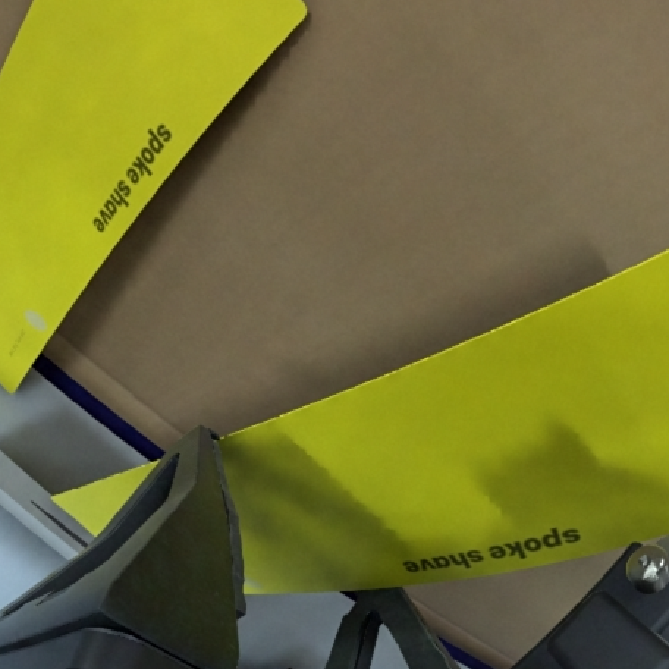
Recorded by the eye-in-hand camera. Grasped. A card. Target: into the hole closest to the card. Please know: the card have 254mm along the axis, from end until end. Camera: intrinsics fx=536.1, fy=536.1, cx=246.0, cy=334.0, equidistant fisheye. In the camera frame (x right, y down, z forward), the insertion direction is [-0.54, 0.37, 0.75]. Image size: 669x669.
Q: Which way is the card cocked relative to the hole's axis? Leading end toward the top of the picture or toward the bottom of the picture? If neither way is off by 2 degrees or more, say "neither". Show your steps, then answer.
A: Leading end at (109, 548)
50 mm back along its center line: (163, 543)
If it were straight, that would be at (150, 545)
The difference has a component of 0.8 px toward the top of the picture
At about 2.51 px/mm, that's 0.8 / 2.51 = 0.3 mm
Its rear end leans asin(0.3 / 50) = 0° that way
=> neither

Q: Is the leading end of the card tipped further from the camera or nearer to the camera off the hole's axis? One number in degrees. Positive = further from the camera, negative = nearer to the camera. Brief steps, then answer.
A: If it were straight, the card would be seen about 19° from end-on
It's seen about 25° from end-on
Its rear end leans 25 - 19 = 6° further from the camera, so its leading end points nearer to the camera
=> -6

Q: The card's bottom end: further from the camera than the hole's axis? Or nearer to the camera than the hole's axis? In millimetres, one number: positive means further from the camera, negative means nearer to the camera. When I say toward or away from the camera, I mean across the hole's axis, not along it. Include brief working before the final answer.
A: Leading end at (109, 548), hole at (90, 549)
Gap along the axis ≈ 17.8 mm
Pushed straight in, it lands at (98, 549)
Its miss has a component of 7.9 px further from the camera
Scale that way ≈ 1.9 px/mm
Offset = 7.9 / 1.9 = 4.2 mm
=> 4.2

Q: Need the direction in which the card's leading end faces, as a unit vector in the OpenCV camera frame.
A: [-0.63, 0.37, 0.69]

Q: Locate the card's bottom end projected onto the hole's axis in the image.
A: (101, 549)
